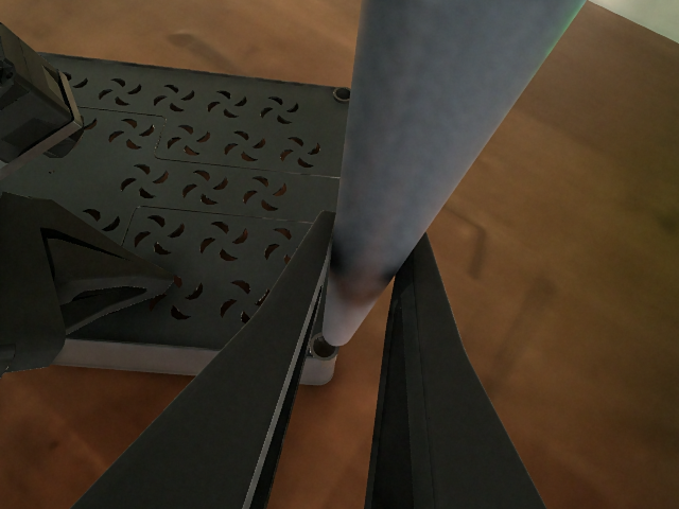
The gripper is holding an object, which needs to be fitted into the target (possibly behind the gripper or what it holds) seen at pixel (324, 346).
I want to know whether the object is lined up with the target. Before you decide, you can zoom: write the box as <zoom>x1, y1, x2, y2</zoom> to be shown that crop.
<zoom>290, 270, 400, 380</zoom>
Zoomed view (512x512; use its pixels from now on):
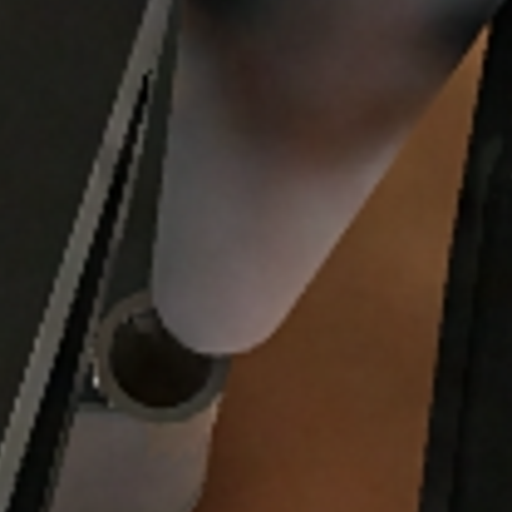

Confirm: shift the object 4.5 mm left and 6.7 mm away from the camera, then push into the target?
Not yet. That move goes the wrong way. Swing the object's back end 11° away from the camera, pivoting on its lower end. Move the object 4.5 mm left and 6.7 mm towards the camera. Then push it straight in.
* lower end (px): [214, 301]
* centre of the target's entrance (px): [162, 354]
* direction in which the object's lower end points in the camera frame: [-0.06, 0.31, 0.95]
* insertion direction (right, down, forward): [-0.09, 0.47, 0.88]
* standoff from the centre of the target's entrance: 3.9 mm
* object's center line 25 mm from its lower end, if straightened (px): [234, 230]
